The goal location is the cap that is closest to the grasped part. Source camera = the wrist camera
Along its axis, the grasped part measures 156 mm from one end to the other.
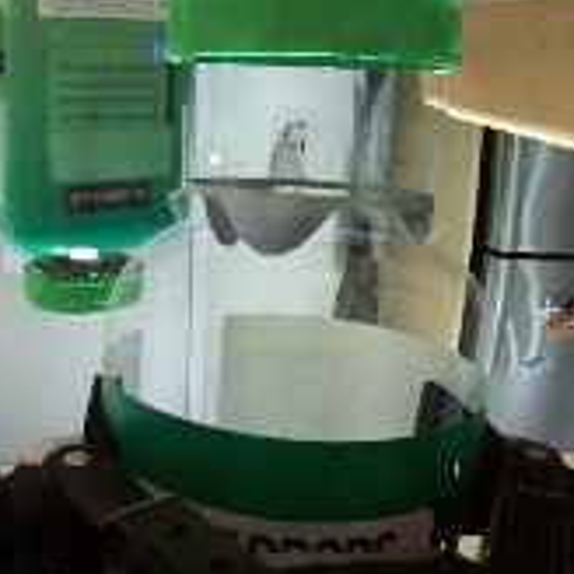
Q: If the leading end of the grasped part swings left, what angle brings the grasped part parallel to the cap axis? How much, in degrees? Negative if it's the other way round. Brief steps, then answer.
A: Leading end at [313, 111]
50 mm back along its center line: [298, 359]
If it were straight, that would be at [298, 352]
The difference has a component of 0.1 px right
At about 4.76 px/mm, that's 0.1 / 4.76 = 0.0 mm
Its back end leans asin(0.0 / 50) = 0° that way
Final answer: 0
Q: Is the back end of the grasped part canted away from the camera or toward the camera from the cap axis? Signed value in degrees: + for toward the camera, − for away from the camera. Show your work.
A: If it were straight, the grasped part would be seen about 92° from end-on
It's seen about 87° from end-on
Its back end leans 92 - 87 = 5° toward the camera, so its leading end points away from the camera
Final answer: +5
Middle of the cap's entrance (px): [313, 60]
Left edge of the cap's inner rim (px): [176, 56]
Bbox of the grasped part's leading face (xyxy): [184, 102, 442, 121]
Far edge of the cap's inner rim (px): [313, 64]
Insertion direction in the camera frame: [0.01, -0.95, -0.30]
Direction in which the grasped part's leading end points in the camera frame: [0.02, -0.97, -0.23]
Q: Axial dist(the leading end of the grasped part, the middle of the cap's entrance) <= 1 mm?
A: No
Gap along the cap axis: 10.4 mm
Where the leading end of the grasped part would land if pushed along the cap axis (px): [314, 59]
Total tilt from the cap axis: 5°
